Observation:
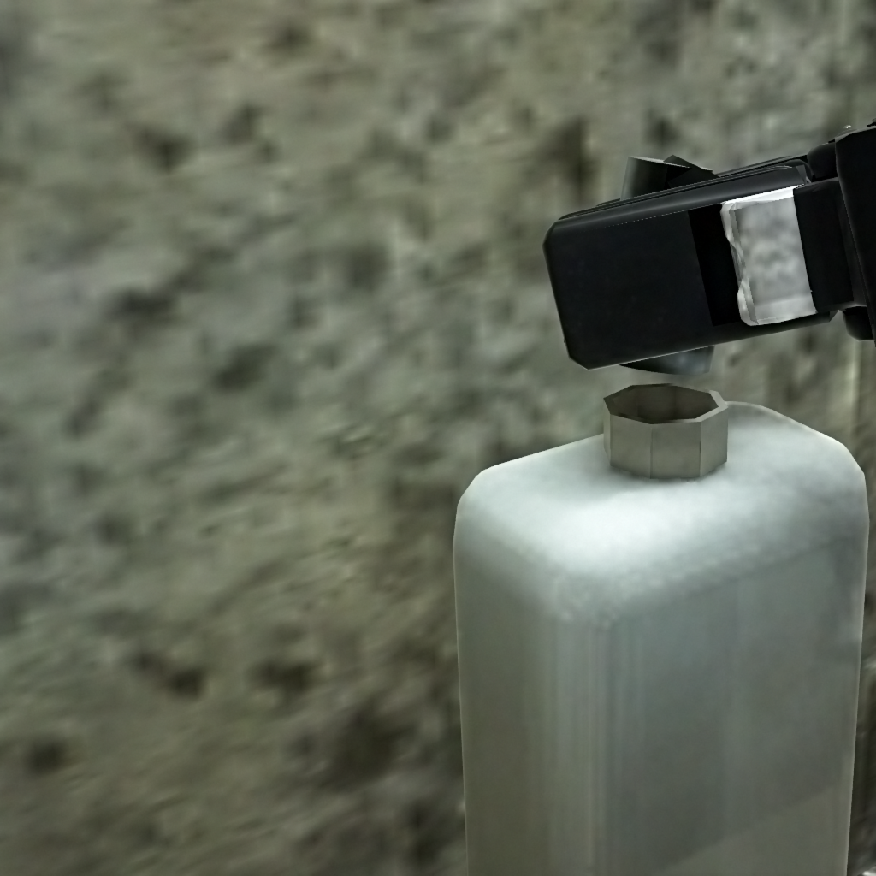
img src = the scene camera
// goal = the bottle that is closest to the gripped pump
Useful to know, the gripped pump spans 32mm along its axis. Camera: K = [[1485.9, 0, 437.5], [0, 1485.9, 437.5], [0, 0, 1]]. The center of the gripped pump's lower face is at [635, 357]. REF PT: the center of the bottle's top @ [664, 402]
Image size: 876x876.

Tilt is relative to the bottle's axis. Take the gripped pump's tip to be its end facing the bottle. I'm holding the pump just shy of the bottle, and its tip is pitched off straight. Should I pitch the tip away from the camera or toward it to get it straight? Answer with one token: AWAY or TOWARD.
AWAY
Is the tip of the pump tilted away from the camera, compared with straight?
No
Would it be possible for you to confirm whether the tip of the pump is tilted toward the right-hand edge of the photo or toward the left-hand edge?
It is tilted toward the left-hand edge.
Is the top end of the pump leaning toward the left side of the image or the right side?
Right side
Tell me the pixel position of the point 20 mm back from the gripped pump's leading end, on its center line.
[657, 229]
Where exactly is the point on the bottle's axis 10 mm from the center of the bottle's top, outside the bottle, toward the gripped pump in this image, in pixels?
[665, 342]
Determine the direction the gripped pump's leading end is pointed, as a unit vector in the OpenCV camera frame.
[-0.14, 0.97, 0.21]
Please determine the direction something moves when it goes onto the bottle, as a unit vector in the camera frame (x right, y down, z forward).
[0.05, 0.93, 0.36]
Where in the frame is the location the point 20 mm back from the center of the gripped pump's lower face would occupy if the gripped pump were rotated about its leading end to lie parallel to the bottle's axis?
[635, 231]
